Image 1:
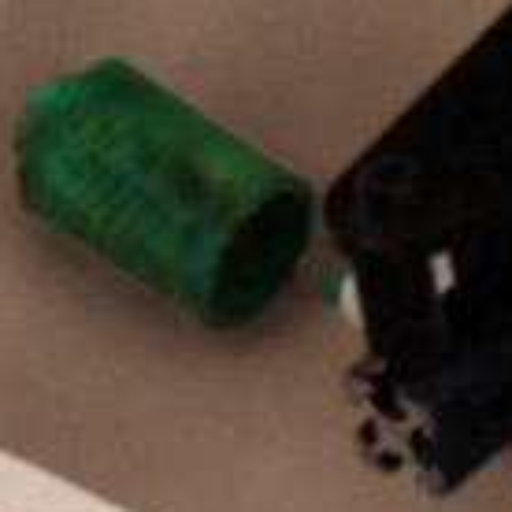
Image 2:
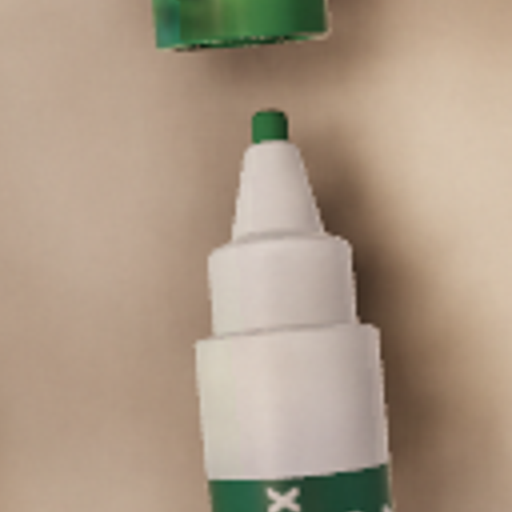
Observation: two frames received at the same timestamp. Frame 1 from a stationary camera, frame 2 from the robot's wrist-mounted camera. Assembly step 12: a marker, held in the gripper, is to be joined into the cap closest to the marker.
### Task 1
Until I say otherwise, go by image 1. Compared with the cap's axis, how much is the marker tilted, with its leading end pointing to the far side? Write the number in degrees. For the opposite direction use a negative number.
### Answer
16.0

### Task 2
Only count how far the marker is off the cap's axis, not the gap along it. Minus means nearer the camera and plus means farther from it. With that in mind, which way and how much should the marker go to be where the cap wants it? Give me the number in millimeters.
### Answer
-1 mm
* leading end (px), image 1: (330, 283)
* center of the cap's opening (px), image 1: (259, 256)
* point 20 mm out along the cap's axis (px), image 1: (421, 361)
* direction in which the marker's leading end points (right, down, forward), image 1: [-0.70, -0.23, 0.67]
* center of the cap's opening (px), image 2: (243, 43)
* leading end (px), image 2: (268, 113)
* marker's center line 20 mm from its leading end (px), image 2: (284, 315)
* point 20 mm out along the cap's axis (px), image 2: (260, 243)
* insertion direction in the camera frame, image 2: [-0.07, -0.95, -0.31]
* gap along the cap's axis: 7 mm
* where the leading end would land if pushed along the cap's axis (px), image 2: (262, 41)
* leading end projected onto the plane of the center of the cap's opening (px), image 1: (273, 246)

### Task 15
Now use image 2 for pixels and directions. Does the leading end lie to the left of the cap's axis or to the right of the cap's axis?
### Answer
right

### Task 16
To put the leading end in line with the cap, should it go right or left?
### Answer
left
